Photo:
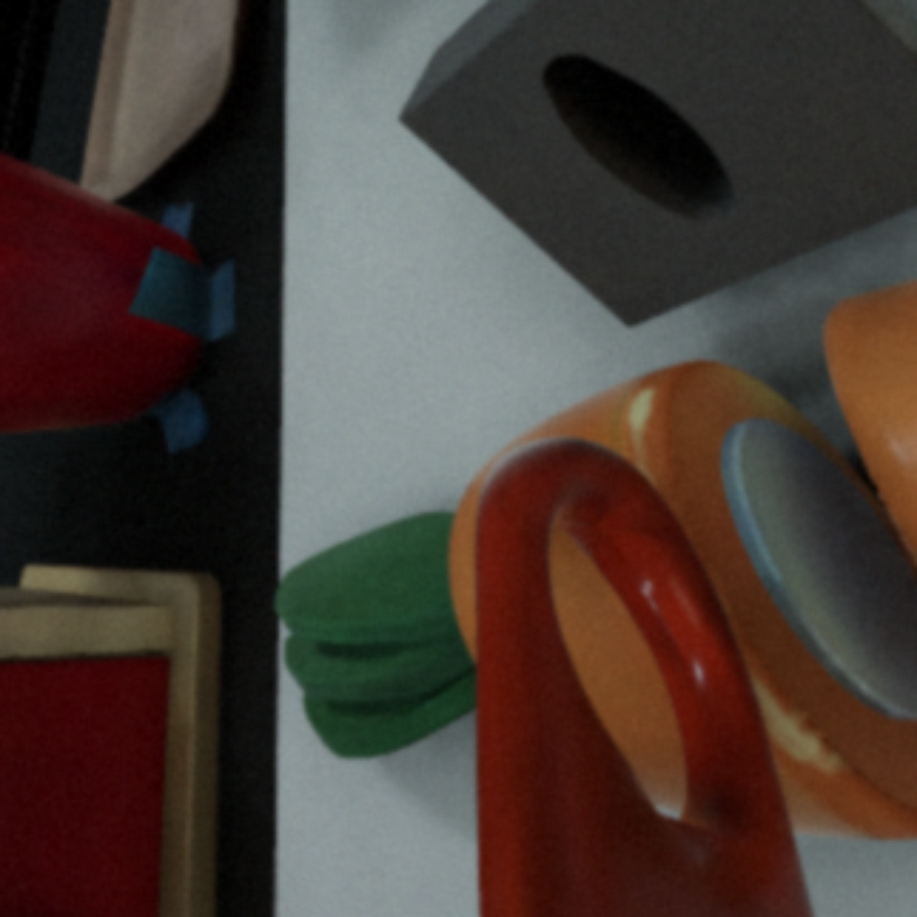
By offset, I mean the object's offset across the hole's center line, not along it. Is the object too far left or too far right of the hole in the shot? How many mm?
Left, 2.8 mm
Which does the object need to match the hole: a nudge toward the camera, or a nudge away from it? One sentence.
It needs a nudge toward the camera.
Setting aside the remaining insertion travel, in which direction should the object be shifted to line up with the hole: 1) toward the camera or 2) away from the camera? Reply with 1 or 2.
1
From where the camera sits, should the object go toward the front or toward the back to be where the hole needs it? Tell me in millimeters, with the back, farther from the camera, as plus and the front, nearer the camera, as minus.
-10.5 mm
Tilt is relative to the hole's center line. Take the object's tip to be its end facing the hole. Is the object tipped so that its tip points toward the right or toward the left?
Its tip points toward the left.
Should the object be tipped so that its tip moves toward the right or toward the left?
Its tip should move toward the right.
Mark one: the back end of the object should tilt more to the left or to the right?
left
